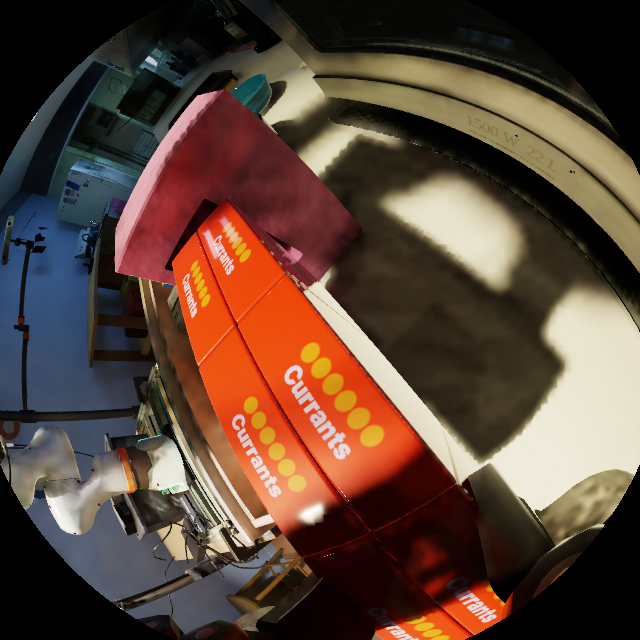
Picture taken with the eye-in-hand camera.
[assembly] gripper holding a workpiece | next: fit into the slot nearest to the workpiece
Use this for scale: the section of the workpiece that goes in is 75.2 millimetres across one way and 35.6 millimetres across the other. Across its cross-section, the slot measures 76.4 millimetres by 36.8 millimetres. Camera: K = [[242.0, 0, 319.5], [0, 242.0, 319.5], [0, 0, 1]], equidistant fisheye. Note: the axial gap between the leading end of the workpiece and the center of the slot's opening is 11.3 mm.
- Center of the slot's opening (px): [243, 258]
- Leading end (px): [253, 268]
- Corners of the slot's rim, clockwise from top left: [204, 197], [303, 253], [269, 297], [164, 268]
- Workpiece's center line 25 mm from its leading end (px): [274, 300]
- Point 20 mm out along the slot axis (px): [260, 280]
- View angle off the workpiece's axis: 41°
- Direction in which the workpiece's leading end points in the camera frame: [-0.54, -0.68, 0.49]
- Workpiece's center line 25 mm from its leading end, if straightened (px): [278, 300]
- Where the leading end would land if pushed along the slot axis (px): [244, 257]
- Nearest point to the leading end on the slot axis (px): [252, 270]

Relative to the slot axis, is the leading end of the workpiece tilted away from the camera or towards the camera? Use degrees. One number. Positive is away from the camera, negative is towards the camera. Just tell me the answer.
4

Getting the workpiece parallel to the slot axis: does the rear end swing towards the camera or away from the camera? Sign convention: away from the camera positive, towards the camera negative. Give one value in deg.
4

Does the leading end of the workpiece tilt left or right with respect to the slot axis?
Right

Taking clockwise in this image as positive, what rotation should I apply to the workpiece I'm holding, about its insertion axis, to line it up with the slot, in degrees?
-9°

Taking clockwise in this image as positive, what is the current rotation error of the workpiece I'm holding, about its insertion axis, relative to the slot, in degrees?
+9°

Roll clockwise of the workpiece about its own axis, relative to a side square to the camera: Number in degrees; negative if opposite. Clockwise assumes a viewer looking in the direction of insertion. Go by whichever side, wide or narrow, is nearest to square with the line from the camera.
-17
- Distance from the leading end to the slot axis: 0.0009 m
